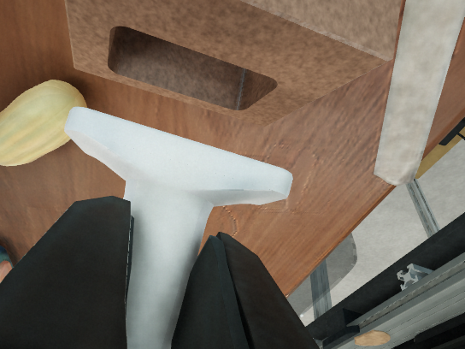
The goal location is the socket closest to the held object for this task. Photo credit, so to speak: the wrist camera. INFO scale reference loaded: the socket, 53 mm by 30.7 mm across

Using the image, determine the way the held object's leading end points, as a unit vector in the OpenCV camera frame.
[0.27, -0.96, 0.10]
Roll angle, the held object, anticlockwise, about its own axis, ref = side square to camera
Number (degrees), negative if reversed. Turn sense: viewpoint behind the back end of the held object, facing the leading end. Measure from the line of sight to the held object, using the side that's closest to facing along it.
0
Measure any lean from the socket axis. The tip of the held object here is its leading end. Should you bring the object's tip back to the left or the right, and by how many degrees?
The left, 5°
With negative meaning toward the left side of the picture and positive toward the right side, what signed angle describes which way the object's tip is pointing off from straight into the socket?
+5°
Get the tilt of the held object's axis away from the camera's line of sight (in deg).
76°
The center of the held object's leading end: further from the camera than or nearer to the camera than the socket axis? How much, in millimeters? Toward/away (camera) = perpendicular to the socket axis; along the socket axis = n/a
Nearer, 28.7 mm
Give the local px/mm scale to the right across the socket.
3.0
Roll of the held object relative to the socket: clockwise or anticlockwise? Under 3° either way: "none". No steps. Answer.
Anticlockwise
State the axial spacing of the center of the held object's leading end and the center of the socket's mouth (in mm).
32.8 mm
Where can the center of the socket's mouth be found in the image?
[189, 76]
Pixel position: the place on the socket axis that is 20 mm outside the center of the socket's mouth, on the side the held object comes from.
[177, 134]
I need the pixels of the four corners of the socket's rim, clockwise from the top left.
[110, 21], [284, 82], [241, 112], [106, 70]
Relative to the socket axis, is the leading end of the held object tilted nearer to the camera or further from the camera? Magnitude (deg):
0°
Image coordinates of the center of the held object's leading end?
[182, 152]
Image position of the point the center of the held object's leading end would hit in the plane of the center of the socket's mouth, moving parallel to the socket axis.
[207, 23]
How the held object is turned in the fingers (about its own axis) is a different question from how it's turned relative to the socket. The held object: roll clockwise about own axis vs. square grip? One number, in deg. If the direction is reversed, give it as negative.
-12
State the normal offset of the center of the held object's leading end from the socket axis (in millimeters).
28.8 mm
